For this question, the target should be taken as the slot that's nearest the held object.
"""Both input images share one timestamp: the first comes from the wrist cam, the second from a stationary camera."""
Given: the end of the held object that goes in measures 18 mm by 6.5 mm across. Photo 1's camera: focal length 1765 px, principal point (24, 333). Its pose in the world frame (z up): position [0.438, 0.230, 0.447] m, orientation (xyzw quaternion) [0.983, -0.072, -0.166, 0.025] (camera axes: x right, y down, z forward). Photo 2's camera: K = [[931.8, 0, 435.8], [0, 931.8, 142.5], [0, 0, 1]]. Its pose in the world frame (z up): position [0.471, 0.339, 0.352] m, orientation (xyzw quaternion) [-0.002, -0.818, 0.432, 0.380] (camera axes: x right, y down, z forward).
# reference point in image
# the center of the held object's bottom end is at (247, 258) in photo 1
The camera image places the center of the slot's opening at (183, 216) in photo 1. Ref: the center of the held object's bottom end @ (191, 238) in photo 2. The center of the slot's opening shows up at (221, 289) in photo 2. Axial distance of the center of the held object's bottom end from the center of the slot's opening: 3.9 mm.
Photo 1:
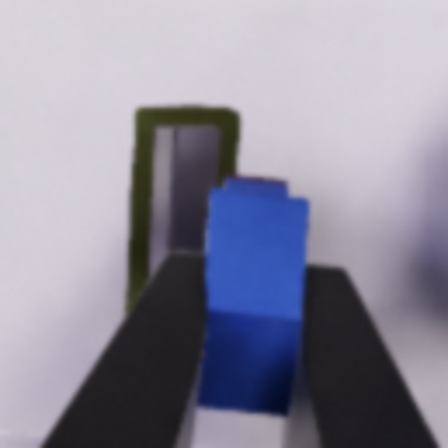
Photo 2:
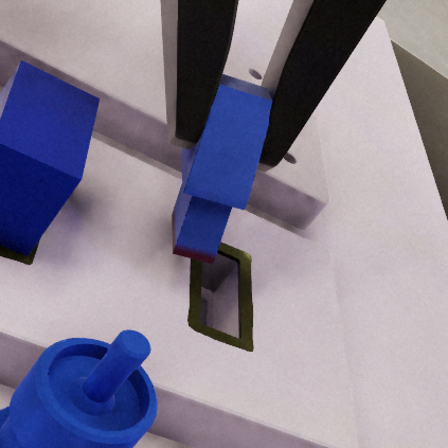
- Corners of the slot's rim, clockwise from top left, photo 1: (153, 124), (221, 126), (213, 308), (145, 304)
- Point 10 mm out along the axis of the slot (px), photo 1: (159, 217)
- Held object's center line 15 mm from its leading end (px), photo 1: (247, 314)
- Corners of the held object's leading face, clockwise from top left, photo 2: (171, 214), (208, 224), (213, 264), (172, 253)
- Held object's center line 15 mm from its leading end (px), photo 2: (221, 152)
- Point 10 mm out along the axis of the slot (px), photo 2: (255, 248)
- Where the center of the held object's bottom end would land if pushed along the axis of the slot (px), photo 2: (178, 254)
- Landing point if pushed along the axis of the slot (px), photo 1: (255, 257)
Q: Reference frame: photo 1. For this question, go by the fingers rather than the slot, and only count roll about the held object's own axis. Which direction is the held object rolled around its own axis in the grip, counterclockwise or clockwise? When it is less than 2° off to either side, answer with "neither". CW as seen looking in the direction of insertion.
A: neither
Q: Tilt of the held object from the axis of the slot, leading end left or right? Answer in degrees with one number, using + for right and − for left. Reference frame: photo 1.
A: -11
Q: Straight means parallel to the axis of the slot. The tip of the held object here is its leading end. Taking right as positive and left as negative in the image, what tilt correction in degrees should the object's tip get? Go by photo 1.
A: 11°
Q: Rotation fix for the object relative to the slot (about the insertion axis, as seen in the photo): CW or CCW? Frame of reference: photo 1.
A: CCW
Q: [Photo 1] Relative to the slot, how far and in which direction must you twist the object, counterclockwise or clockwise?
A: Twist it 5° counterclockwise.
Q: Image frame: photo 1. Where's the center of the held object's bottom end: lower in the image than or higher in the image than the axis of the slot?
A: Lower
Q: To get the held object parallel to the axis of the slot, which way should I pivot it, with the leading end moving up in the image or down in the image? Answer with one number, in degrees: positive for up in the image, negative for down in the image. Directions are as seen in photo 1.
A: -19
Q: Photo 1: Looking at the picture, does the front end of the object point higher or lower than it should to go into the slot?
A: higher
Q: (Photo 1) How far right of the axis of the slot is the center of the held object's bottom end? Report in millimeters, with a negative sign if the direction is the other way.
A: 8
